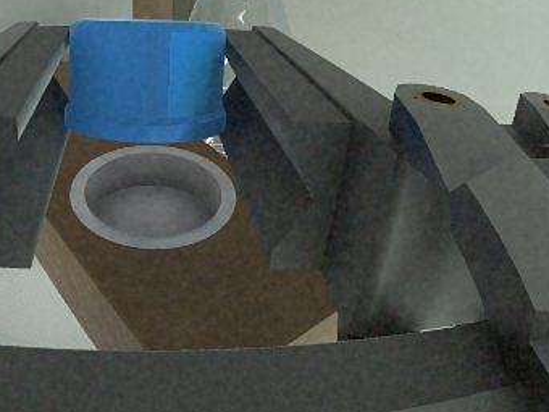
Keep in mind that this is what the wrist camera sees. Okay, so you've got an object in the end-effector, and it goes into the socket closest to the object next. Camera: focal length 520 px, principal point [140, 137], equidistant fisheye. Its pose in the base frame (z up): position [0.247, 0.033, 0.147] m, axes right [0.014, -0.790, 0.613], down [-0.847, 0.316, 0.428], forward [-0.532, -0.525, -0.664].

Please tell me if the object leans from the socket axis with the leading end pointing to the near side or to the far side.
near side

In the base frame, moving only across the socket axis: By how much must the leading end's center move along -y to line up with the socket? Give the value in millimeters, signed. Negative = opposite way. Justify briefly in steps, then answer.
Move right ≈ 2.4 mm, along [0.00, -0.77, 0.64]
Move to the far side ≈ 19.7 mm, along [0.00, -0.64, -0.77]
y: 2.4 × -0.77 + 19.7 × -0.64 = -14.5 mm
Final answer: +14.5

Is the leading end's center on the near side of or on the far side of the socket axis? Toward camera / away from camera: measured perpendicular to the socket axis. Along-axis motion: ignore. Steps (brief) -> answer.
Leading end at [145, 122], socket at [153, 190]
Gap along the axis ≈ 32.9 mm
Pushed straight in, it lands at [142, 240]
Its miss has a component of 50.0 px to the near side
Scale that way ≈ 2.54 px/mm
Offset = 50.0 / 2.54 = 19.7 mm
Final answer: near side

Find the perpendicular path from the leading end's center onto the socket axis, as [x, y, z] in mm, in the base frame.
[0.0, -14.4, -13.7]

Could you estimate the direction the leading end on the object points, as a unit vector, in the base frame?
[-0.95, 0.20, 0.24]

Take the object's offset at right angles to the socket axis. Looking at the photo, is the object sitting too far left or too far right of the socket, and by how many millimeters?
Too far left, 2.4 mm

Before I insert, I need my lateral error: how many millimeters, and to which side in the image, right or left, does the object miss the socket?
2.4 mm, left

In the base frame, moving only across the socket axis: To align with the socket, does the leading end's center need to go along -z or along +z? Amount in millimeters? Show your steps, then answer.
Move right ≈ 2.4 mm, along [0.00, -0.77, 0.64]
Move to the far side ≈ 19.7 mm, along [0.00, -0.64, -0.77]
z: 2.4 × 0.64 + 19.7 × -0.77 = -13.6 mm
Final answer: 13.6 mm -z
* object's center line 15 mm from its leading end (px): [147, 49]
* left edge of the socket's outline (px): [84, 188]
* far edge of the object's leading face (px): [146, 108]
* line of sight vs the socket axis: 52°
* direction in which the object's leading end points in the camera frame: [-0.03, 0.97, 0.24]
